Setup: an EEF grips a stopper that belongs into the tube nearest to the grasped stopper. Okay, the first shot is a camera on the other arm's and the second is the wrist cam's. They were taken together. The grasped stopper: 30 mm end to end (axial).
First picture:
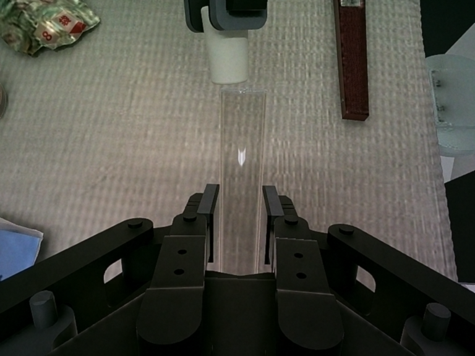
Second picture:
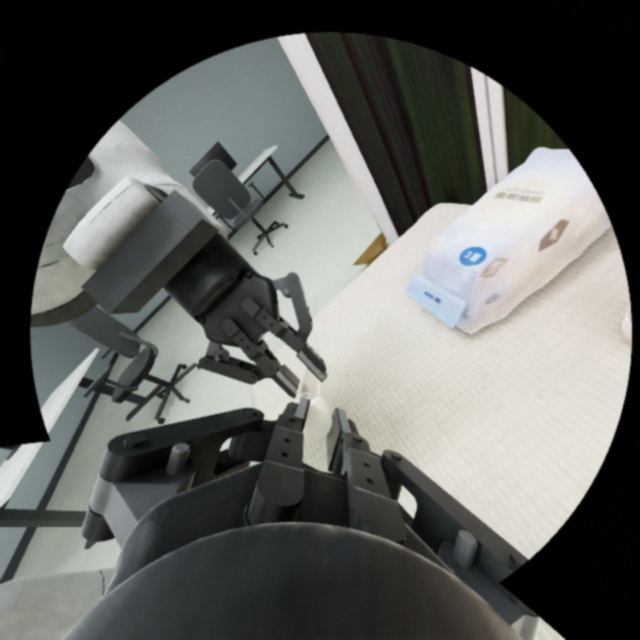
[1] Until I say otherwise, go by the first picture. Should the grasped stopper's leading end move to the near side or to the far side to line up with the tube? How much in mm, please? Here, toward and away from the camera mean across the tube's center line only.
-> near side, 6.9 mm

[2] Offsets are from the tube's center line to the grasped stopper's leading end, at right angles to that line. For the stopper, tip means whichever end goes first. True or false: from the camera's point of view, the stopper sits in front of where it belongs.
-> False

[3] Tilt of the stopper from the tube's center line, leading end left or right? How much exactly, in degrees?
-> right, 5 degrees

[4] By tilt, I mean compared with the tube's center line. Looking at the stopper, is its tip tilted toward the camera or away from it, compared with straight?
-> away
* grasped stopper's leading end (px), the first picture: (229, 82)
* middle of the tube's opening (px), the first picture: (243, 89)
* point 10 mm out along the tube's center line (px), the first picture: (244, 64)
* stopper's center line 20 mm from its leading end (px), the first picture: (226, 32)
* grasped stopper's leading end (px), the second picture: (318, 407)
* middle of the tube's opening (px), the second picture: (306, 405)
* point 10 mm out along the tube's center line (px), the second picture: (305, 411)
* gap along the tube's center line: 2.3 mm
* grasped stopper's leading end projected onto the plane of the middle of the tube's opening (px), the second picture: (318, 406)
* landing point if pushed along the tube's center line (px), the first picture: (229, 87)
